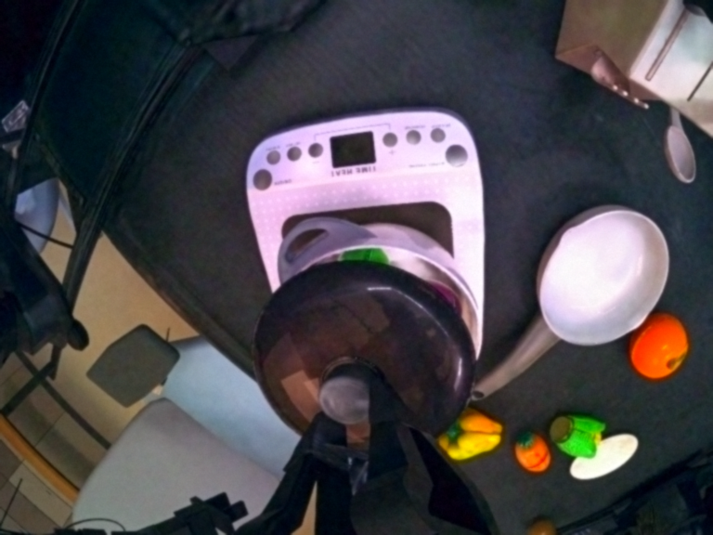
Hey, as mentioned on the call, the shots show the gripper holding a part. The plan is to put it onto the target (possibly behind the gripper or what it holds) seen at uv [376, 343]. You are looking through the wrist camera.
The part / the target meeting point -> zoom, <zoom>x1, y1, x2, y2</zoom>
<zoom>190, 110, 550, 470</zoom>
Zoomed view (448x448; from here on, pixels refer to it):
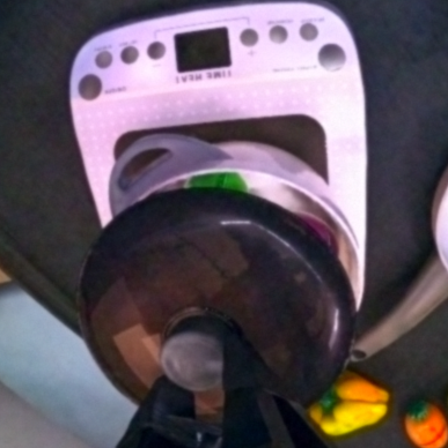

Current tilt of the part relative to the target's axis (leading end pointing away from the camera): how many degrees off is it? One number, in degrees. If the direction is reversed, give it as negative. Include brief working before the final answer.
If it were straight, the part would be seen about 44° from end-on
It's seen about 33° from end-on
Its rear end leans 44 - 33 = 11° nearer to the camera, so its leading end points further from the camera
Answer: 11

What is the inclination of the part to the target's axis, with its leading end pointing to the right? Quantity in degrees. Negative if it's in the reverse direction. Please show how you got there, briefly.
Leading end at (210, 326)
20 mm back along its center line: (200, 354)
If it were straight, that would be at (202, 362)
The difference has a component of 3.0 px to the left
At about 2.75 px/mm, that's 3.0 / 2.75 = 1.1 mm
Its rear end leans asin(1.1 / 20) = 3° that way, so its leading end points to the right
Answer: 3

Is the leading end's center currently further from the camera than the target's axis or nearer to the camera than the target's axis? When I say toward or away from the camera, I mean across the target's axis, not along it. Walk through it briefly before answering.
Leading end at (210, 326), target at (232, 290)
Gap along the axis ≈ 23.8 mm
Pushed straight on, it lands at (219, 290)
Its miss has a component of 2.4 px further from the camera
Scale that way ≈ 1.74 px/mm
Offset = 2.4 / 1.74 = 1.4 mm
Answer: Further

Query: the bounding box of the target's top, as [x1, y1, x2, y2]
[108, 168, 363, 375]

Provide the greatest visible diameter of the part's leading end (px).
278

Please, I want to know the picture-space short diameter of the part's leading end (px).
235

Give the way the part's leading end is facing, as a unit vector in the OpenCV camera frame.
[0.19, -0.24, 0.95]

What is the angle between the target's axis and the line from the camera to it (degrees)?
39

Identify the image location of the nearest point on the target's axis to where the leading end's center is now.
(225, 326)
